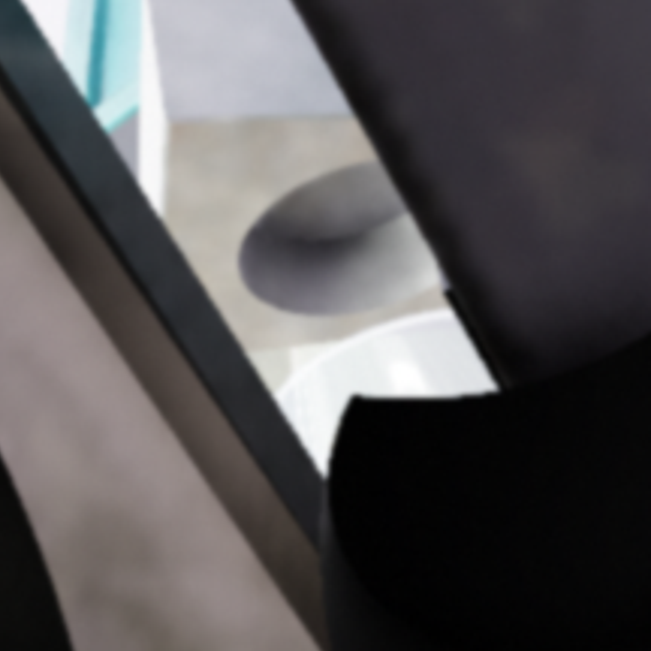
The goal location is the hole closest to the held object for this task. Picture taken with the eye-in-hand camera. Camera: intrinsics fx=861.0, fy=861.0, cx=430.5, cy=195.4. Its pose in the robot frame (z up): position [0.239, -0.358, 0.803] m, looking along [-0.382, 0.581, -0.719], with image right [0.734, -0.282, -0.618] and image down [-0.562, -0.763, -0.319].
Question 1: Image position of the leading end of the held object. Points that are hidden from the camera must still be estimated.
(410, 390)
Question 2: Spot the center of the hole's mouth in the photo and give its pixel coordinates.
(368, 244)
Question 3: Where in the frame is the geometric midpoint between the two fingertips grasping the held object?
(422, 423)
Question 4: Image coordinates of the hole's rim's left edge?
(243, 282)
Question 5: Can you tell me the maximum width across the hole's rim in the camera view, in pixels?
261 px
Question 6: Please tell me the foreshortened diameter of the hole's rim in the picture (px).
145 px
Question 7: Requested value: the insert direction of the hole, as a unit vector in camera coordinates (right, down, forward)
[-0.28, -0.76, 0.58]
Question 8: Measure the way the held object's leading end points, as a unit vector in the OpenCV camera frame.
[-0.28, -0.75, 0.60]
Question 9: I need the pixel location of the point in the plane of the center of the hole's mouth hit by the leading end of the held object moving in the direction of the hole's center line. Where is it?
(358, 214)
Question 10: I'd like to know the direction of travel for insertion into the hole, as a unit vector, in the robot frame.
[0.00, 1.00, 0.00]
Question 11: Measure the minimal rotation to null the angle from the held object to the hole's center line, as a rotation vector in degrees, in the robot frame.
[1, 0, -1]
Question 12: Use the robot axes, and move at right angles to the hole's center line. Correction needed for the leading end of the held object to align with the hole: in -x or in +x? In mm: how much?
-x, 4.7 mm
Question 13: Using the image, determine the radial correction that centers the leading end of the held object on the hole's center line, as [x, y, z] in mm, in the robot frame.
[-4.7, 0.0, -7.3]
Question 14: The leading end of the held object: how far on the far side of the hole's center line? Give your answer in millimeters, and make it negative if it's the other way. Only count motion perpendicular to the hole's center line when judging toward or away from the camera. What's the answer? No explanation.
-8.7
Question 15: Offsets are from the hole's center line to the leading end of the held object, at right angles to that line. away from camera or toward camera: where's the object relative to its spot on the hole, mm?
toward camera, 8.7 mm
